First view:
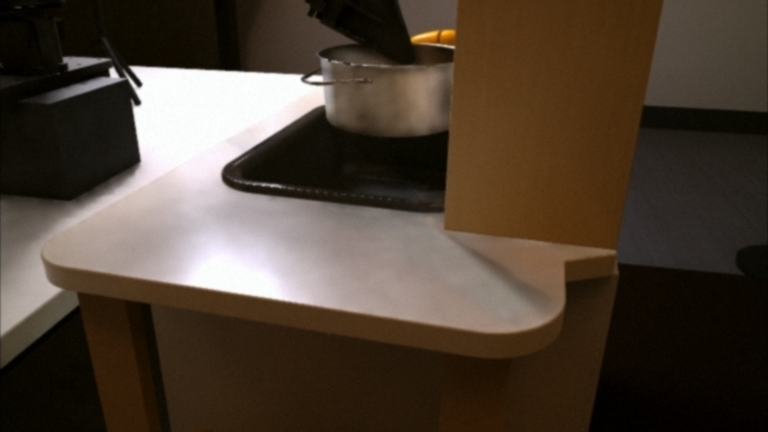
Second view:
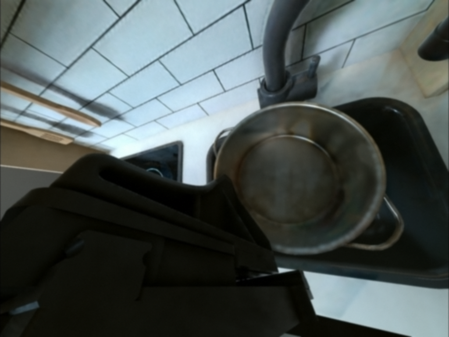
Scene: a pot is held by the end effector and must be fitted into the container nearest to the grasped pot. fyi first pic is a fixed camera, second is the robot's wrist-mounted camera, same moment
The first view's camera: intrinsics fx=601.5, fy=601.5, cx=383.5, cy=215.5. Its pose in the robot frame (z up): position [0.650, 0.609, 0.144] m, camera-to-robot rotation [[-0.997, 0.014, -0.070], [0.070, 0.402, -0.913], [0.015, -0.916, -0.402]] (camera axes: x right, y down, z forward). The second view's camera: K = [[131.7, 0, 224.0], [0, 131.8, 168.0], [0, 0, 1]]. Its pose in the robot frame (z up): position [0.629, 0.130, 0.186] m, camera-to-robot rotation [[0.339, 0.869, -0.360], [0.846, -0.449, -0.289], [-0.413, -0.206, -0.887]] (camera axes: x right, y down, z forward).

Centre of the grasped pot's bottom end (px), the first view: [394, 119]
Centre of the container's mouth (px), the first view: [381, 140]
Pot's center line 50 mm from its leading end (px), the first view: [394, 56]
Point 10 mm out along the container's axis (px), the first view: [381, 128]
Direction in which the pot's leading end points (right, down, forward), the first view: [0.00, 0.92, 0.40]
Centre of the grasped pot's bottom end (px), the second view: [281, 178]
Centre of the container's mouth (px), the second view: [292, 185]
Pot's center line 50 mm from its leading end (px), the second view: [279, 170]
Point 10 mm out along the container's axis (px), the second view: [292, 184]
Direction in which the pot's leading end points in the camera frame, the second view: [0.41, 0.19, 0.89]
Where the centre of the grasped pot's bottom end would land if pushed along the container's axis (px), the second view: [281, 180]
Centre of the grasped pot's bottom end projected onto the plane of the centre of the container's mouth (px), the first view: [394, 137]
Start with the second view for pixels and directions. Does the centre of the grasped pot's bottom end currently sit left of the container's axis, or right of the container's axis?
Left
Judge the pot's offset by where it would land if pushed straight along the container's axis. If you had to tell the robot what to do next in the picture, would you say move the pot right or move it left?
I'd say move it right.
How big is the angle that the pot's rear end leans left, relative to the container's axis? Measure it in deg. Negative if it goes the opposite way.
0
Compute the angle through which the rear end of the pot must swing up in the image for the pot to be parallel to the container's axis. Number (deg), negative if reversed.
1
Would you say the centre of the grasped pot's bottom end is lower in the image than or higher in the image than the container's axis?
Higher
